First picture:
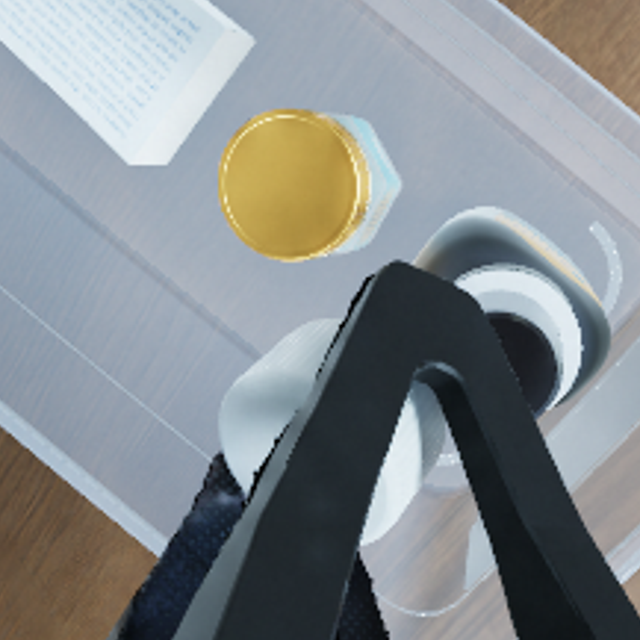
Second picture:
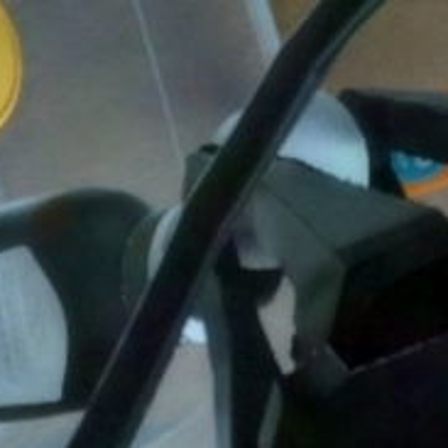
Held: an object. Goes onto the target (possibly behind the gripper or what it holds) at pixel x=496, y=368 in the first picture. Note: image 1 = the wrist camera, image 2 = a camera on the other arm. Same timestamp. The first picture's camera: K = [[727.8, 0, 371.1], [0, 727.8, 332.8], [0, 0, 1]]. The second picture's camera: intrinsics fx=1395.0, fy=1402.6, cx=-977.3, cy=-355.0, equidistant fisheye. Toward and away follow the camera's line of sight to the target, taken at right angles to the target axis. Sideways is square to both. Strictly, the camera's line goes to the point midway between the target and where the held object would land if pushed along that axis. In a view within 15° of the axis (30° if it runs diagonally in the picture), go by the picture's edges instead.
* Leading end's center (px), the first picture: (356, 404)
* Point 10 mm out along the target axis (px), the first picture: (493, 385)
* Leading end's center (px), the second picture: (264, 185)
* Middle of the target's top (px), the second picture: (257, 254)
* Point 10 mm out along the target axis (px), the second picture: (294, 243)
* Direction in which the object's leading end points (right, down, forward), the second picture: [0.34, 0.46, 0.82]
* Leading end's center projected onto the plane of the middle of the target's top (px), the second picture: (200, 206)
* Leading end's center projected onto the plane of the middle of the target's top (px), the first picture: (378, 375)
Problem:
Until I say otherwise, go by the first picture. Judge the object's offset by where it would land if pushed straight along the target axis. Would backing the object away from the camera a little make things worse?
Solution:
Yes
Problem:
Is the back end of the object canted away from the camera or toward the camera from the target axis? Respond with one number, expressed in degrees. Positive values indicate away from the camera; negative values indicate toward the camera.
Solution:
+21.8
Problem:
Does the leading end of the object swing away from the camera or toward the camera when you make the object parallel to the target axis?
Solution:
Away
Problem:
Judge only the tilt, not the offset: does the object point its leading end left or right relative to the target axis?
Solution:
Right
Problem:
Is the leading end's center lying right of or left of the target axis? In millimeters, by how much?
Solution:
Left, 18.0 mm
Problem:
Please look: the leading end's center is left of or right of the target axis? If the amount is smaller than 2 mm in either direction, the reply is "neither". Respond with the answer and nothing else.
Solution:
Left
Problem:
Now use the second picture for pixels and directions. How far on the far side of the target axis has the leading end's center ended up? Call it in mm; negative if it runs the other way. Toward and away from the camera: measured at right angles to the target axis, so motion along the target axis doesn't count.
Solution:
-16.6
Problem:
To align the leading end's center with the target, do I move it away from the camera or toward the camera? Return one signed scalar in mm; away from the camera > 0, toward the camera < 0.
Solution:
+16.6
